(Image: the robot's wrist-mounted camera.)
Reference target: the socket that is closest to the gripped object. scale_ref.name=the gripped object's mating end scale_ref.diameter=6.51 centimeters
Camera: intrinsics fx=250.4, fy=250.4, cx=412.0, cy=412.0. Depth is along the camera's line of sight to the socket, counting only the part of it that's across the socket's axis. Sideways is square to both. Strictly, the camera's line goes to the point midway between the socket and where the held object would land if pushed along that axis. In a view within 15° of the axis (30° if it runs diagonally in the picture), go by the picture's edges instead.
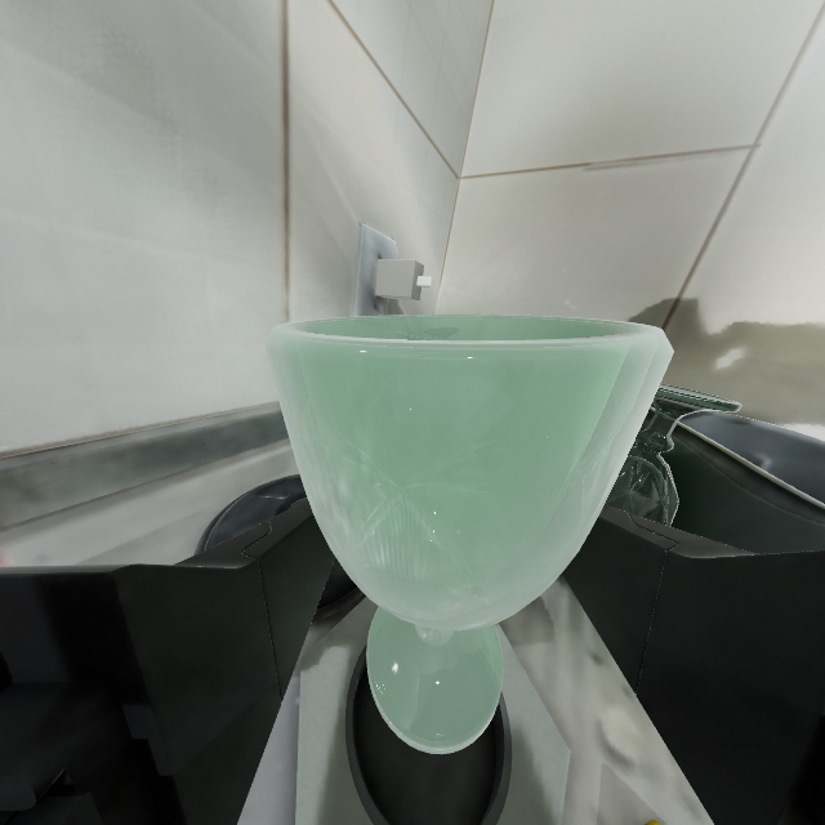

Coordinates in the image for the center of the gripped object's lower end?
(433, 646)
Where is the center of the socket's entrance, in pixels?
(428, 700)
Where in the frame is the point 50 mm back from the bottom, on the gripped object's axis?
(436, 581)
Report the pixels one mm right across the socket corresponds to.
2.5
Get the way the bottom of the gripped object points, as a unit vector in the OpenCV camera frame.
[0.01, 0.92, 0.40]
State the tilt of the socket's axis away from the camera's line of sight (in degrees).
23°
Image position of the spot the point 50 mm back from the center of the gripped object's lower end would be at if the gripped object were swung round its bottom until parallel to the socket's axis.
(456, 577)
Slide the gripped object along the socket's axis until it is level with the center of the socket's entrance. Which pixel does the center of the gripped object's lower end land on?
(428, 661)
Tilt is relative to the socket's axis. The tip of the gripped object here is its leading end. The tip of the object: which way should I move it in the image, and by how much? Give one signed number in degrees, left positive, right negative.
8°
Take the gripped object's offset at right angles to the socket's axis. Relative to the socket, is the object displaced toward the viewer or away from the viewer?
Away from the viewer
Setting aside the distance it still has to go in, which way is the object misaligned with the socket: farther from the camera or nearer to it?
Farther
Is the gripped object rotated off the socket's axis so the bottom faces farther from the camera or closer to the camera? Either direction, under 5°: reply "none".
farther
